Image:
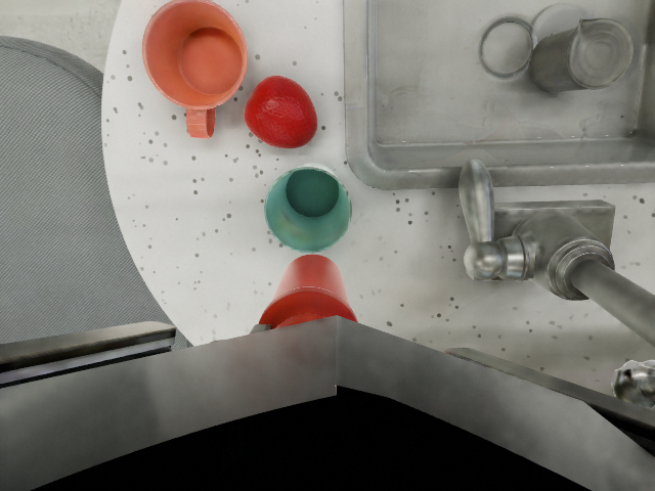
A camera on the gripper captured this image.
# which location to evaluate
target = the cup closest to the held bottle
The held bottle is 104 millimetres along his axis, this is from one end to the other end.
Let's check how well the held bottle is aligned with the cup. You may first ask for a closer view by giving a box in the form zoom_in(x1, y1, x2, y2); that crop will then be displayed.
zoom_in(170, 150, 490, 470)
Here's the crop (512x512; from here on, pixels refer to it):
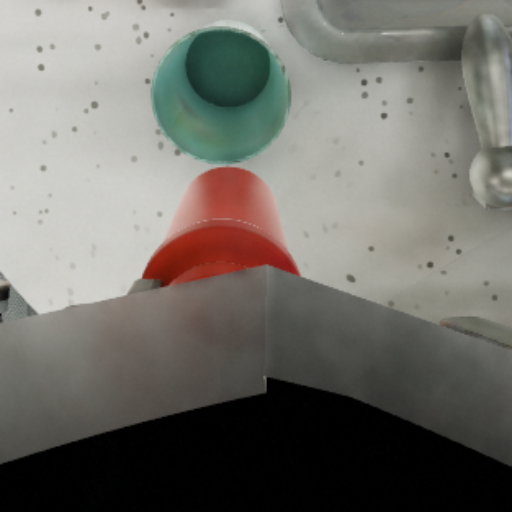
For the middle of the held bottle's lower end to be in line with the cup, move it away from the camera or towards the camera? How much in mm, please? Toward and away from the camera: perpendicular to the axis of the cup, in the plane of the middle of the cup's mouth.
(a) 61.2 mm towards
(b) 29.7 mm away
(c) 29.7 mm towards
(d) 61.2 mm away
c
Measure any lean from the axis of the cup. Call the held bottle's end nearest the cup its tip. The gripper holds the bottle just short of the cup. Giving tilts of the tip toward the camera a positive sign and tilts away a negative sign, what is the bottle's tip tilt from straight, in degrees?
-4°
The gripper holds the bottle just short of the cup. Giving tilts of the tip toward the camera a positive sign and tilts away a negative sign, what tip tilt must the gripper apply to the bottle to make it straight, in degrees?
+4°
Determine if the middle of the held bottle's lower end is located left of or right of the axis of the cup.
Right
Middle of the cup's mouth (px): (220, 97)
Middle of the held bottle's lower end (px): (228, 213)
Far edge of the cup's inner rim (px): (211, 161)
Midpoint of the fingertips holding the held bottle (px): (219, 331)
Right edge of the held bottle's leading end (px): (276, 220)
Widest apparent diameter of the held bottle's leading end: 99 px
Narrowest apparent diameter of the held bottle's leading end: 95 px
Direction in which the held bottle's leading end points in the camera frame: [-0.01, -0.20, 0.98]
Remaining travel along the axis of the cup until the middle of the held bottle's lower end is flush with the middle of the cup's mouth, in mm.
Hard to tell from nearly end-on: about 27 to 55 mm. A look from the side would help.
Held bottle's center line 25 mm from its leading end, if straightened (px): (225, 244)
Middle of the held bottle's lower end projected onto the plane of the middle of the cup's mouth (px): (231, 182)
